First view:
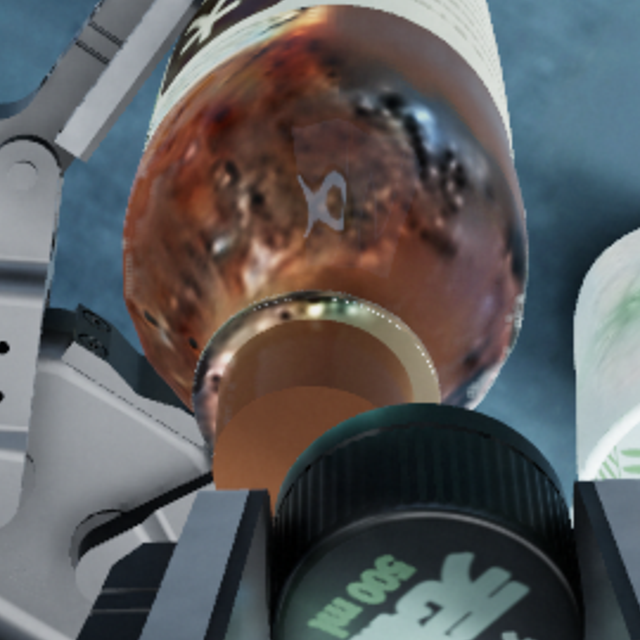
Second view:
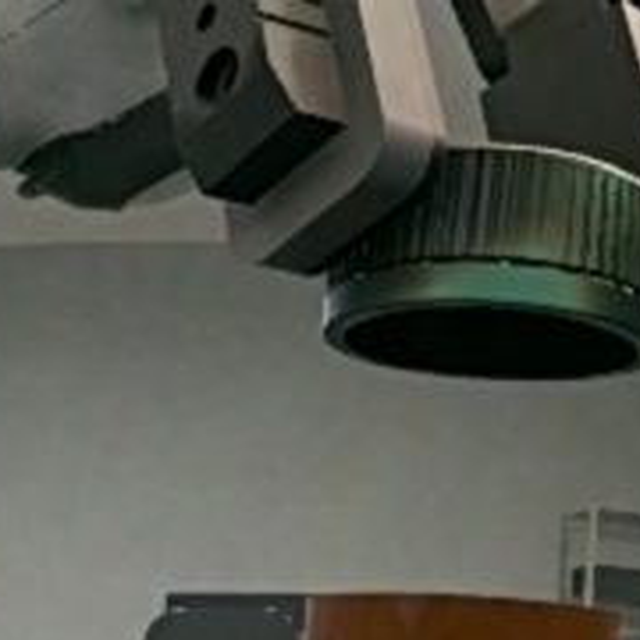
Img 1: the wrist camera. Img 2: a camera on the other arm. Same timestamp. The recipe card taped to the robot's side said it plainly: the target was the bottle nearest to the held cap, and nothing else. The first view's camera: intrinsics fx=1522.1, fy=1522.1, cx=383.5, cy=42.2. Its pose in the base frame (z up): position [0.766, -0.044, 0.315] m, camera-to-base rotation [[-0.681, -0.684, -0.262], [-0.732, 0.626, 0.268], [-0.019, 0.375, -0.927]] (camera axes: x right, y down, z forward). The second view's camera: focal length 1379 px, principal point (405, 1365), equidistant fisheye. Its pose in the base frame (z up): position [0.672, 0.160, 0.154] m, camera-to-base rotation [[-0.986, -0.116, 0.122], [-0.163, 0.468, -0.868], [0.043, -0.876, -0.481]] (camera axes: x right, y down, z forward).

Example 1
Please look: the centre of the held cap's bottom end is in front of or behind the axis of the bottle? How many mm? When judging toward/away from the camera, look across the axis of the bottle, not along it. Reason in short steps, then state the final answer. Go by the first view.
The first view: leading end at (421, 525), bottle at (312, 471)
The second view: leading end at (491, 345), bottle at (465, 603)
Let g be the gap along the axis, d the offset away from the first view's camera, and s the offset to the right in the first view
s ≈ 12.6 mm
In the first view it looks 4.4 mm out along the axis: 0.61 g + 0.79 d - 0.04 s = 4.4
In the second view it looks 25.7 mm out along the axis: 1.0 g + 0.04 d - 0.03 s = 25.7
Solving: g = 26.7 mm, d = -14.4 mm
Answer: In front, 14.4 mm
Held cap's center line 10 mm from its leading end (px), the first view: (423, 592)
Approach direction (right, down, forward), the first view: [0.02, -0.37, 0.93]
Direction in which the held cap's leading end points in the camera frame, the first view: [0.01, -0.36, 0.93]
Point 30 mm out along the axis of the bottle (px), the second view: (483, 256)
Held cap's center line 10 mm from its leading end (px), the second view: (496, 251)
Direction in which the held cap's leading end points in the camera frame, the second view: [-0.05, 0.88, 0.47]
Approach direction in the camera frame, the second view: [-0.04, 0.88, 0.48]
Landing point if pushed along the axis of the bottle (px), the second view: (477, 614)
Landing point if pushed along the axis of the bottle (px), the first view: (420, 376)
